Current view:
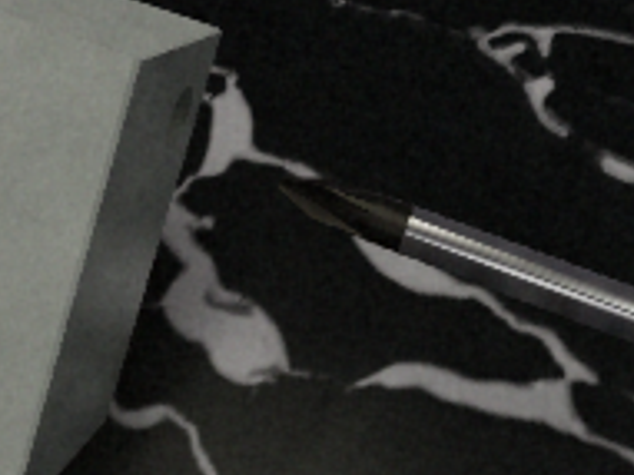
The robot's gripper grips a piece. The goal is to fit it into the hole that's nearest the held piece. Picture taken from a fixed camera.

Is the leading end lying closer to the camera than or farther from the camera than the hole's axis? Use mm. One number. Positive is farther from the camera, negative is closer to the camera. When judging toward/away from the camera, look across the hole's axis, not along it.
4.2

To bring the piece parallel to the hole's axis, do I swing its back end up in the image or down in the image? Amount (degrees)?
up, 1 deg

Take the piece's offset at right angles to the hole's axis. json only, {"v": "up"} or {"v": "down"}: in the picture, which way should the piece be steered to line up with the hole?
{"v": "up"}

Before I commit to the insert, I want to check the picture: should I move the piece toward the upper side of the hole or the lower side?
Move it toward the upper side in the picture.
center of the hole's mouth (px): x=179, y=117
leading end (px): x=281, y=182
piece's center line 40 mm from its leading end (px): x=608, y=305
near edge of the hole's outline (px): x=171, y=114
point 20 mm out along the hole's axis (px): x=335, y=173
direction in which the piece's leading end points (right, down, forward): [-0.91, -0.34, 0.25]
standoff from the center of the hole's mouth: 13.9 mm
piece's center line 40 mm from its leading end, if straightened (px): x=608, y=302
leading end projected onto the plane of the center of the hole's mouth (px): x=177, y=144
